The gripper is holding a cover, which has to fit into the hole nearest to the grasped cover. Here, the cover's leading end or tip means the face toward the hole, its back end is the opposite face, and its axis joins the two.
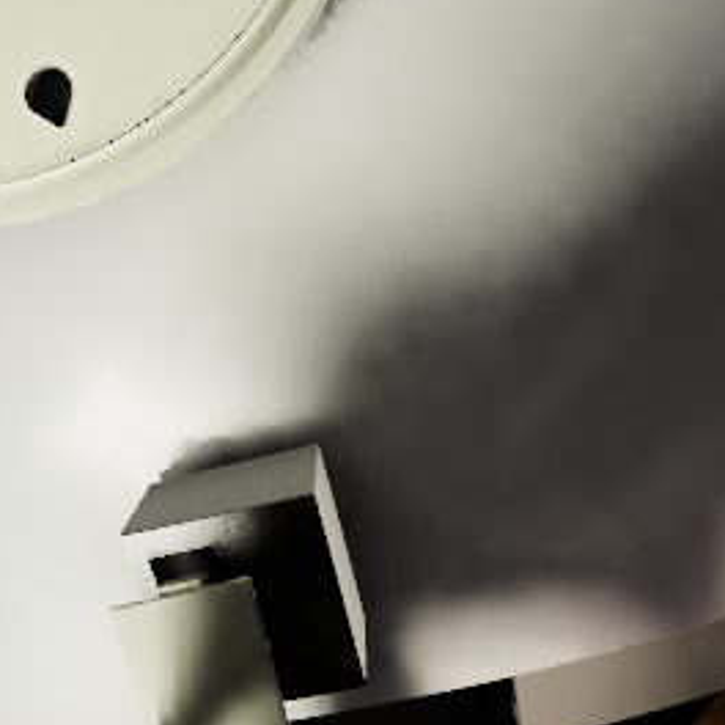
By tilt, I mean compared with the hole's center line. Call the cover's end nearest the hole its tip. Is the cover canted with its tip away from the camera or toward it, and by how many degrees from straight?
Tip away from the camera, 13°
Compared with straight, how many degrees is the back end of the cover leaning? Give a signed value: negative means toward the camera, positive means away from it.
-13°
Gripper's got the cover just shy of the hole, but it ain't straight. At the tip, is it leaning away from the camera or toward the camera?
Away
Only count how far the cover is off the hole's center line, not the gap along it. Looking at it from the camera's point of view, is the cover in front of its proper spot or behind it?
behind
